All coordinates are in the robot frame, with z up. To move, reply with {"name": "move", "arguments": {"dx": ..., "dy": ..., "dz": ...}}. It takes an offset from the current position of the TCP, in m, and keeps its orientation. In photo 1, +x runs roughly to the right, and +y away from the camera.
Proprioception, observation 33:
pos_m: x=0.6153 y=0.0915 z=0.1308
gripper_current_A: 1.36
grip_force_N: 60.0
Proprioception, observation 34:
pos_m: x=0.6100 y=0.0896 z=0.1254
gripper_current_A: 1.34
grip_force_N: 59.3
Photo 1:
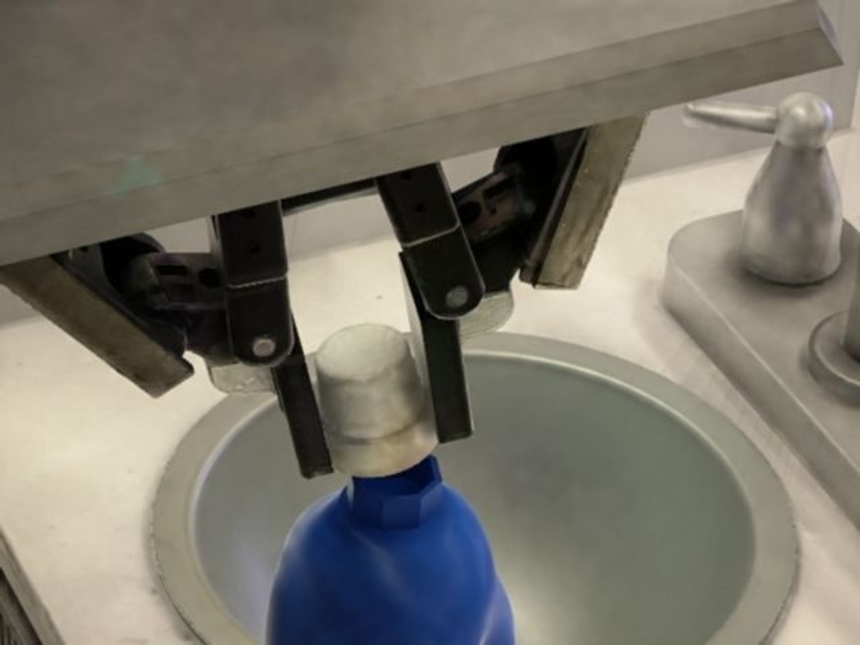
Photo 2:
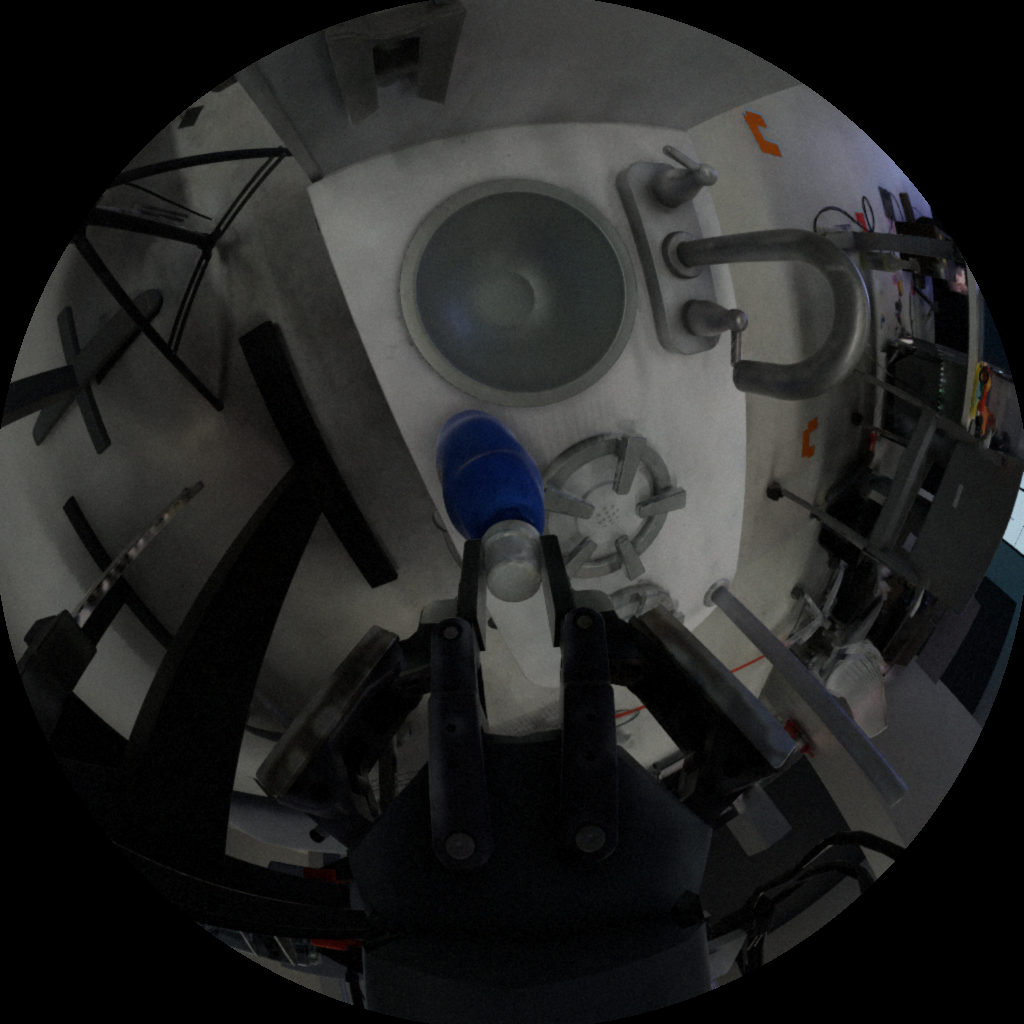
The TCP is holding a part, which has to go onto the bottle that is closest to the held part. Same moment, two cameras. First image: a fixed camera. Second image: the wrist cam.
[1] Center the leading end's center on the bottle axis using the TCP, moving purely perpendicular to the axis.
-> {"name": "move", "arguments": {"dx": 0.0032, "dy": -0.0002, "dz": 0.0000}}
